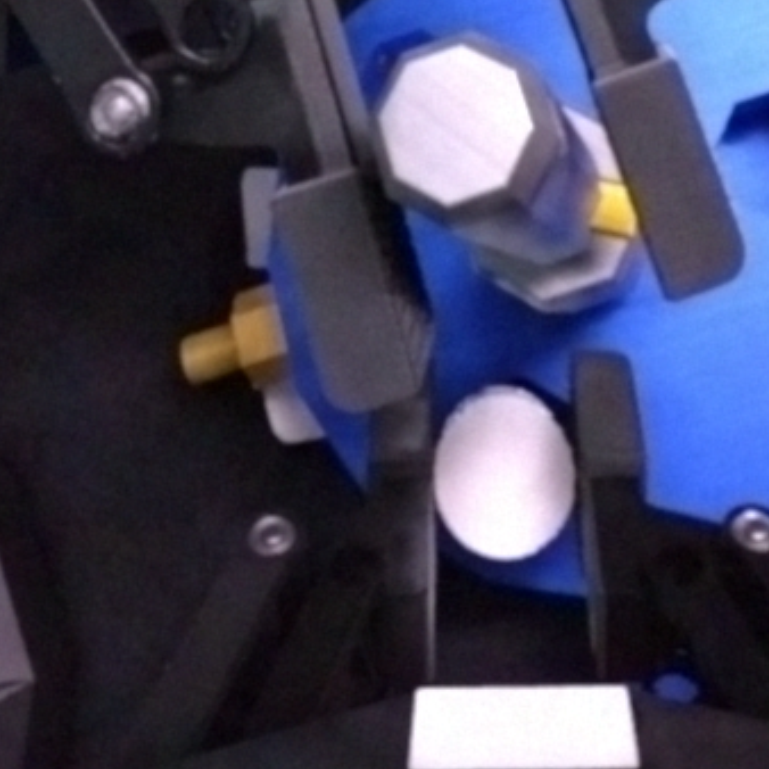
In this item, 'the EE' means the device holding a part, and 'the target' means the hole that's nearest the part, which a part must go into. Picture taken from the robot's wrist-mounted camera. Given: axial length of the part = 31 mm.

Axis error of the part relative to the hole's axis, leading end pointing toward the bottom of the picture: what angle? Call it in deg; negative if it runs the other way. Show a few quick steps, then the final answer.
Leading end at [501, 455]
30 mm back along its center line: [504, 474]
If it were straight, that would be at [472, 476]
The difference has a component of 1.8 px toward the top of the picture
At about 9.03 px/mm, that's 1.8 / 9.03 = 0.2 mm
Its rear end leans asin(0.2 / 30) = 0° that way
=> 0

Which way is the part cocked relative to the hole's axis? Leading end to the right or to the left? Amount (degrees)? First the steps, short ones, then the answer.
Leading end at [501, 455]
30 mm back along its center line: [504, 474]
If it were straight, that would be at [472, 476]
The difference has a component of 30.8 px to the right
At about 7.84 px/mm, that's 30.8 / 7.84 = 3.9 mm
Its rear end leans asin(3.9 / 30) = 7° that way, so its leading end points to the left
=> 7° left

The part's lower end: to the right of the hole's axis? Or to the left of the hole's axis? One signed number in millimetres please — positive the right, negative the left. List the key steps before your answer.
Leading end at [501, 455], hole at [518, 451]
Gap along the axis ≈ 2.9 mm
Pushed straight in, it lands at [504, 453]
Its miss has a component of 14.0 px to the left
Scale that way ≈ 6.76 px/mm
Offset = 14.0 / 6.76 = 2.1 mm
=> -2.1
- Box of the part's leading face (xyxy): [440, 386, 563, 526]
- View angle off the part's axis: 4°
